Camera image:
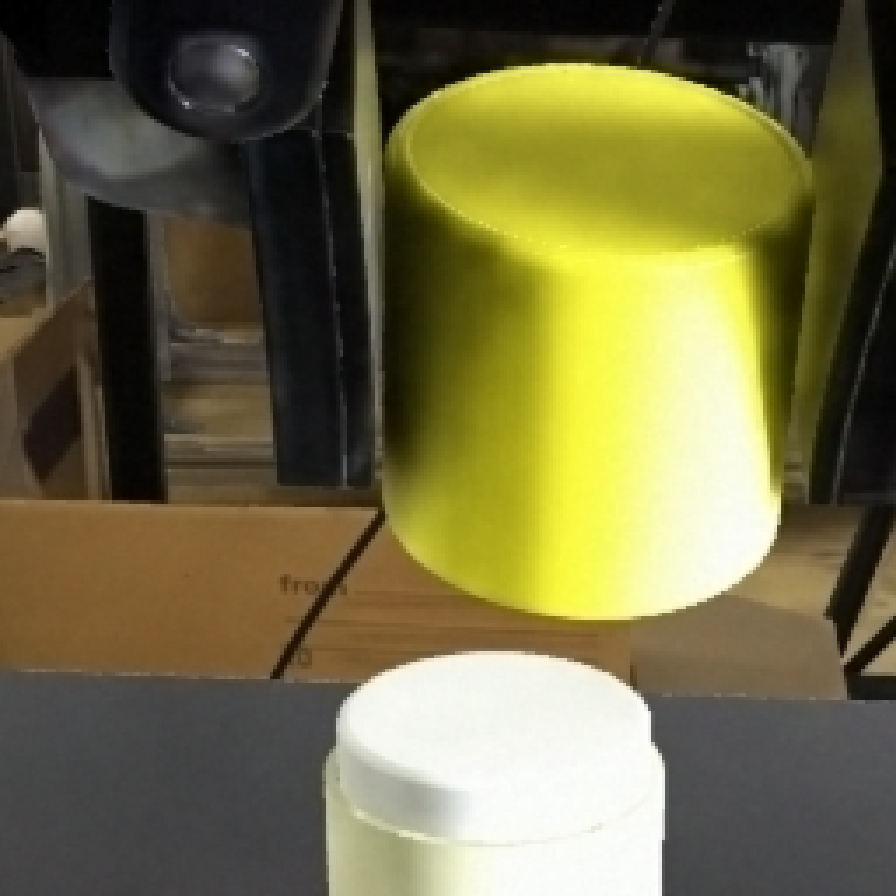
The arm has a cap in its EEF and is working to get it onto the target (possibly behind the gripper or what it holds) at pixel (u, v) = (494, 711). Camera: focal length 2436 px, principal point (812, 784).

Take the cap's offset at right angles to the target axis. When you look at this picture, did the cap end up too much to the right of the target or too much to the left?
right

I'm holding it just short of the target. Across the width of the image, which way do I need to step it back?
To the left.

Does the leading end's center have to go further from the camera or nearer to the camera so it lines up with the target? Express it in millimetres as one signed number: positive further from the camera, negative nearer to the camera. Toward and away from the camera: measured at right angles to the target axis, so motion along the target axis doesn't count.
-2

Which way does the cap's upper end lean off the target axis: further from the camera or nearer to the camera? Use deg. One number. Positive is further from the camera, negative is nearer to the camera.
-14

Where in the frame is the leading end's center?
(582, 500)

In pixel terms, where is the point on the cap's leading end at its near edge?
(582, 620)

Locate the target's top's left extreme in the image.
(334, 710)

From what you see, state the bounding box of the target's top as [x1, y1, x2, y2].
[334, 647, 652, 782]

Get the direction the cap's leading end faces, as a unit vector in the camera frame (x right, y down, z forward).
[-0.11, 0.75, 0.65]

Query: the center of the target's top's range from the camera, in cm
19.5 cm

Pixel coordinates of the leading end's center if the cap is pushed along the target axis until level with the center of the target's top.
(579, 702)

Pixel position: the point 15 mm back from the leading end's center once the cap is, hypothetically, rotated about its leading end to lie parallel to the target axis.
(583, 309)

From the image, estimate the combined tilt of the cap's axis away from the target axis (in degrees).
15°
